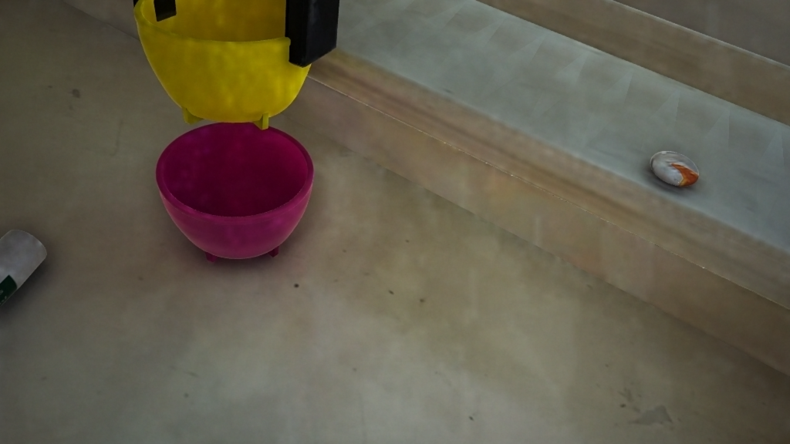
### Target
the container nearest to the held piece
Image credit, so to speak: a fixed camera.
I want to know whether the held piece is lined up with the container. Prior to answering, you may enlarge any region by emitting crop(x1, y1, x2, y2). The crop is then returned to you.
crop(70, 0, 370, 300)
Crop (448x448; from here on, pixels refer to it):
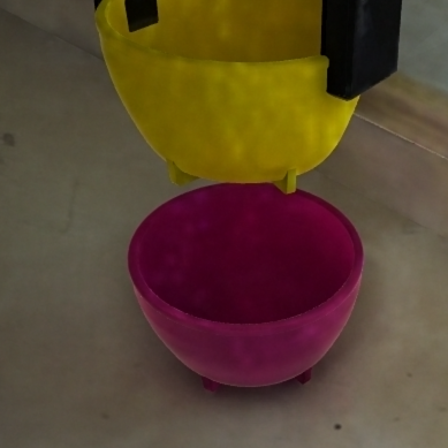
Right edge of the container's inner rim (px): (354, 245)
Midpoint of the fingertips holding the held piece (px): (246, 67)
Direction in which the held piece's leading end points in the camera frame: [-0.12, 0.78, 0.61]
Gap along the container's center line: 23 mm
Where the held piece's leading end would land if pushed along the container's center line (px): (250, 227)

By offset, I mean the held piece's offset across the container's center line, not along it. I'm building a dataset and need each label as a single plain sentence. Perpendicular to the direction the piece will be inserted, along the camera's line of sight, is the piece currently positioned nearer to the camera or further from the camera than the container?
It is positioned further from the camera.

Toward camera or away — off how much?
9 mm away from the camera.

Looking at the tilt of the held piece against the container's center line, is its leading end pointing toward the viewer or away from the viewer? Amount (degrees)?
Toward, 7°

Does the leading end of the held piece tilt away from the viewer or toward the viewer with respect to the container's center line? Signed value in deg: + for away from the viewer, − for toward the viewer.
-7
